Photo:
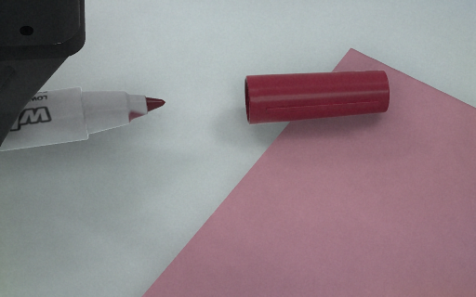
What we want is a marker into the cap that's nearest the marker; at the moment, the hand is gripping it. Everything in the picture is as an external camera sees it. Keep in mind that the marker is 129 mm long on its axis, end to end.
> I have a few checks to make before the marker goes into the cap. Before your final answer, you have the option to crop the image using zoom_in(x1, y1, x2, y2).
zoom_in(40, 0, 310, 270)
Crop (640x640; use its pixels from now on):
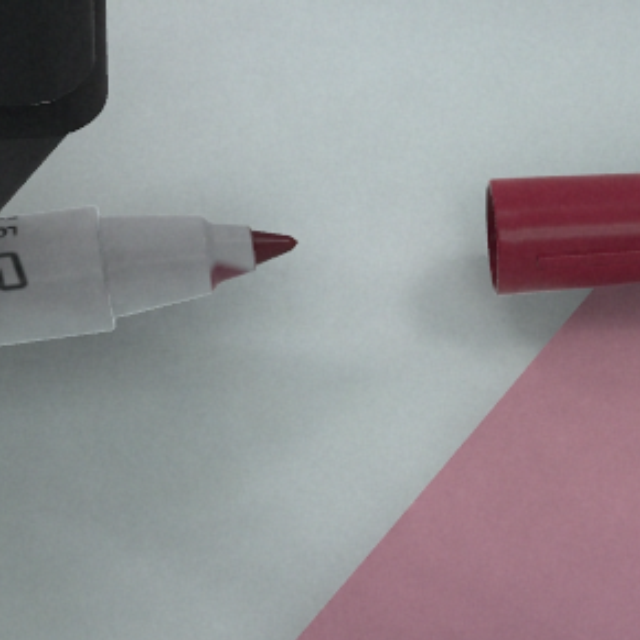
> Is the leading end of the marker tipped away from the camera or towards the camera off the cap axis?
Away
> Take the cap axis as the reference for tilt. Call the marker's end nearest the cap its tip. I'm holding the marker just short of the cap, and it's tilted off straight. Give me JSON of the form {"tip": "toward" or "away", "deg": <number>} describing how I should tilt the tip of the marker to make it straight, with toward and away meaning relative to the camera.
{"tip": "toward", "deg": 5}
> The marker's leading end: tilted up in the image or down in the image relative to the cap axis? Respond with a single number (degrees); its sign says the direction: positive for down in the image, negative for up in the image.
-4
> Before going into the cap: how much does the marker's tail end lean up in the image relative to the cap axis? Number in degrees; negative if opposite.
-4
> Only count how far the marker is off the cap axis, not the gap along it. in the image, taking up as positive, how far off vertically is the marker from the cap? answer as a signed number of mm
+1.0 mm
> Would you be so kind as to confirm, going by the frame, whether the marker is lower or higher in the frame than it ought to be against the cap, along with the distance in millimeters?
Higher, 1.0 mm
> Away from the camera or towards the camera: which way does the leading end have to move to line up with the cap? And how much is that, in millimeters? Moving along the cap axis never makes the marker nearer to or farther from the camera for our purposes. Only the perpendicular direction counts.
Unclear from this view: somewhere between 0.0 mm and 15.0 mm away. I'd look again from closer, or from another side.
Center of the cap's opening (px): (491, 237)
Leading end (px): (298, 242)
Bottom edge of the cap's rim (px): (495, 289)
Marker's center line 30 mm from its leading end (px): (67, 272)
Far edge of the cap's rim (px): (487, 237)
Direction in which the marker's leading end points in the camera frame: [0.98, -0.14, 0.14]
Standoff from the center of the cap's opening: 25.5 mm
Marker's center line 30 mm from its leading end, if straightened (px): (67, 256)
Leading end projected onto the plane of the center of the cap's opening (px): (492, 229)
